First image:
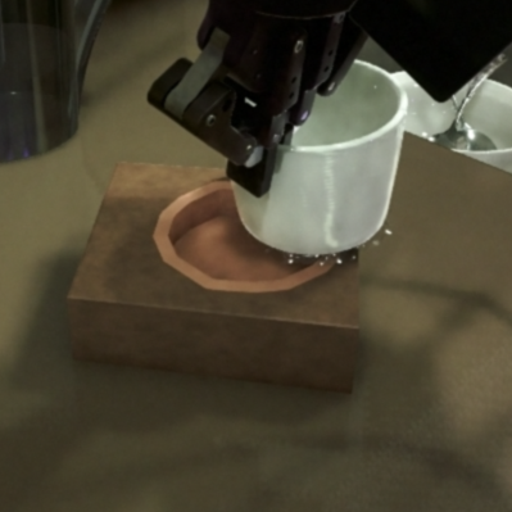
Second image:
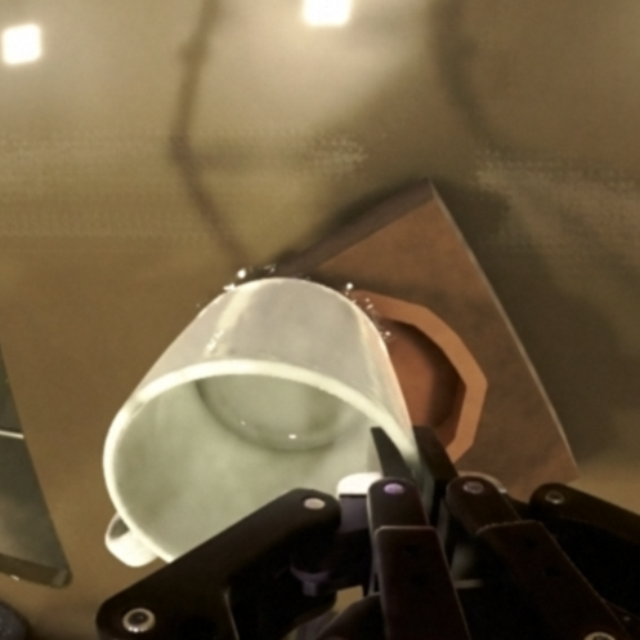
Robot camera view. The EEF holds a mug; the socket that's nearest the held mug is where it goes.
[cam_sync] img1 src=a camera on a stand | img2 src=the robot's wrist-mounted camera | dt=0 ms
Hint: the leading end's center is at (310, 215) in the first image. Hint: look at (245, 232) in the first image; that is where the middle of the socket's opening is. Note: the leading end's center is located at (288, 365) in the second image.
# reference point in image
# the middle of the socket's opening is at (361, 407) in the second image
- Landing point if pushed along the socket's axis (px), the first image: (309, 224)
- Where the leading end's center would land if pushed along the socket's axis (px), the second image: (290, 357)
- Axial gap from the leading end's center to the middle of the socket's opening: 6.0 mm
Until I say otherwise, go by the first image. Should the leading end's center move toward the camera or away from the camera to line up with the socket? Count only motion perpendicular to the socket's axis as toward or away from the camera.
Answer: Toward
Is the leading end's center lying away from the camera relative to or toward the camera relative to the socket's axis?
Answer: Away
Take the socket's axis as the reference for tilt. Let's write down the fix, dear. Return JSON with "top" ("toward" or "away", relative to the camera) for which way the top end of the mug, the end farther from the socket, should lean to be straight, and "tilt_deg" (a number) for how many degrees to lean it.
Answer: {"top": "away", "tilt_deg": 1.7}
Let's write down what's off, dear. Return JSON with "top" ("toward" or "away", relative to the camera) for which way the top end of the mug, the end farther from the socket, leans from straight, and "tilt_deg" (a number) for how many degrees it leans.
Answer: {"top": "toward", "tilt_deg": 1.7}
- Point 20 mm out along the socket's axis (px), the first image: (246, 200)
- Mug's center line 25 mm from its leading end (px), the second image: (280, 405)
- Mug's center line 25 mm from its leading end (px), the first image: (309, 176)
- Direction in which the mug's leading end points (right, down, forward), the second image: [0.07, -0.56, 0.83]
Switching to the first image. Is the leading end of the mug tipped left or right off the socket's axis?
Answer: Right
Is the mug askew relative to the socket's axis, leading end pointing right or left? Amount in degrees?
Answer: 4.2 deg right
